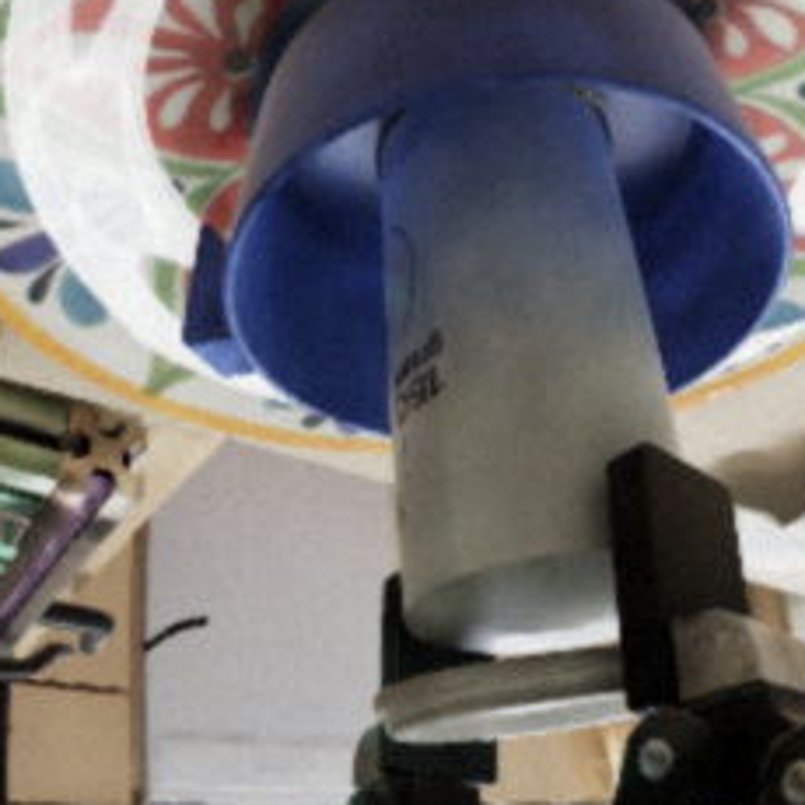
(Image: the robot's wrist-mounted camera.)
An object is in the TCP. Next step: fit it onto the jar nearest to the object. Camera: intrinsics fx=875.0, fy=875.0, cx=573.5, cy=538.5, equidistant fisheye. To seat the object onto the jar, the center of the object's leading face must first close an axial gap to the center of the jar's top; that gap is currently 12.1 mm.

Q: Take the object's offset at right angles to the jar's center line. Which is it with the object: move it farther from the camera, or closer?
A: Move it farther from the camera, 4.4 mm.
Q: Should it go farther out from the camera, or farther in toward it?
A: Farther out from the camera, 4.4 mm.
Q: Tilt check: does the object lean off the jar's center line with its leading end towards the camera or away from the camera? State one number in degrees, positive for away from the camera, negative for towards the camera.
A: -5
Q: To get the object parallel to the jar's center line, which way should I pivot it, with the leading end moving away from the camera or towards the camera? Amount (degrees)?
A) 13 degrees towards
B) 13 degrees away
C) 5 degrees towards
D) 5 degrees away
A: D
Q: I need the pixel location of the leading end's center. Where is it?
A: [538, 681]
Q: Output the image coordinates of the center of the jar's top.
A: [559, 610]
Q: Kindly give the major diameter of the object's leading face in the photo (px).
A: 333
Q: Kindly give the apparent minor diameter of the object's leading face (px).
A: 47
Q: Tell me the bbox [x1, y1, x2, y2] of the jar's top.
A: [405, 551, 711, 653]
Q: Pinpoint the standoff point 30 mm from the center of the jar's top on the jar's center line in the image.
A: [585, 795]
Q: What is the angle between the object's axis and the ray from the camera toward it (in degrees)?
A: 82
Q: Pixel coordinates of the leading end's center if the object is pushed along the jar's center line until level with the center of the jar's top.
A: [529, 605]
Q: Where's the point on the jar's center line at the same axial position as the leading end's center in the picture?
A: [569, 683]
